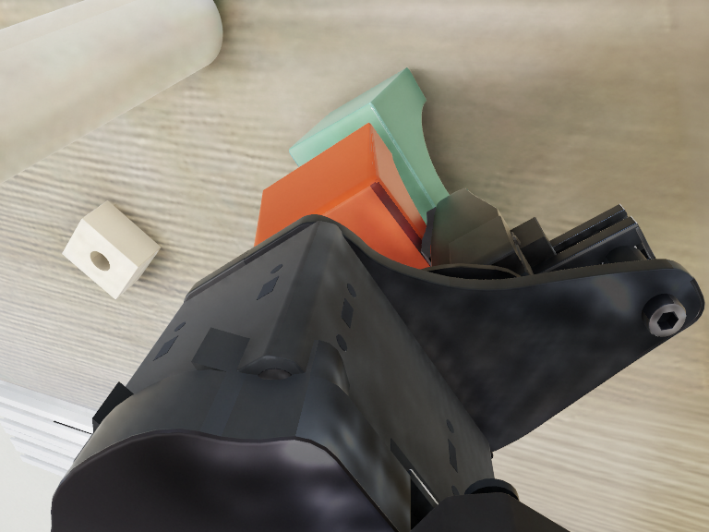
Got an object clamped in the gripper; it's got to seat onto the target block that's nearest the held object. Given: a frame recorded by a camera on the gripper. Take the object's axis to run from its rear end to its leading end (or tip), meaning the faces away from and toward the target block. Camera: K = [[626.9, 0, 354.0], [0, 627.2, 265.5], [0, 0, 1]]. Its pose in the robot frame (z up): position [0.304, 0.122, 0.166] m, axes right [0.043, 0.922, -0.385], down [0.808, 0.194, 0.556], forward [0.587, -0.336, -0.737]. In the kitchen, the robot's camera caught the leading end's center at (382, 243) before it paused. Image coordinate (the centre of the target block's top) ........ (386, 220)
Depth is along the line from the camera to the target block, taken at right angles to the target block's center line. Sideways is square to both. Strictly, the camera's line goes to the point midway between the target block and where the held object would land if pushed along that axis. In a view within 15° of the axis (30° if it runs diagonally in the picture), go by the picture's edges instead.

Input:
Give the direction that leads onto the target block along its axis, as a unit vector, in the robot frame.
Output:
[0.00, 0.00, -1.00]
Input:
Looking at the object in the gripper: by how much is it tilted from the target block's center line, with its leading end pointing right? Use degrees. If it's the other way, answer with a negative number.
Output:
-21
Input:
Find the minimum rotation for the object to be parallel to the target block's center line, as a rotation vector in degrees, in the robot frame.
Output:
[25, 1, 0]
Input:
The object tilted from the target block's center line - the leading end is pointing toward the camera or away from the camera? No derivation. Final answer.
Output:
away
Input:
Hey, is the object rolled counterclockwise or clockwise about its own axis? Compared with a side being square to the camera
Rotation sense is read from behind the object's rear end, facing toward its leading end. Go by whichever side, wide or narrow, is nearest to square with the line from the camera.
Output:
counterclockwise
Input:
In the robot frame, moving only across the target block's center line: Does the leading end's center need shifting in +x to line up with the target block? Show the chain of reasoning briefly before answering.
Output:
Move right ≈ -2.5 mm, along [0.49, 0.87, 0.00]
Move away from the camera ≈ 2.3 mm, along [0.87, -0.49, 0.00]
x: -2.5 × 0.49 + 2.3 × 0.87 = 0.8 mm
=> yes
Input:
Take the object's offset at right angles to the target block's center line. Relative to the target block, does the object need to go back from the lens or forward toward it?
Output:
Back from the lens, 2.3 mm.
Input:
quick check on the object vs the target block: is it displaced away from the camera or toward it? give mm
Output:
toward the camera, 2.3 mm
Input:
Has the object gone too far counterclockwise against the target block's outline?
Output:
No
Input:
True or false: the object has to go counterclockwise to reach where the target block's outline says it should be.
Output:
True.
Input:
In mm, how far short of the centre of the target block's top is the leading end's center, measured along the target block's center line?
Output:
12.1 mm
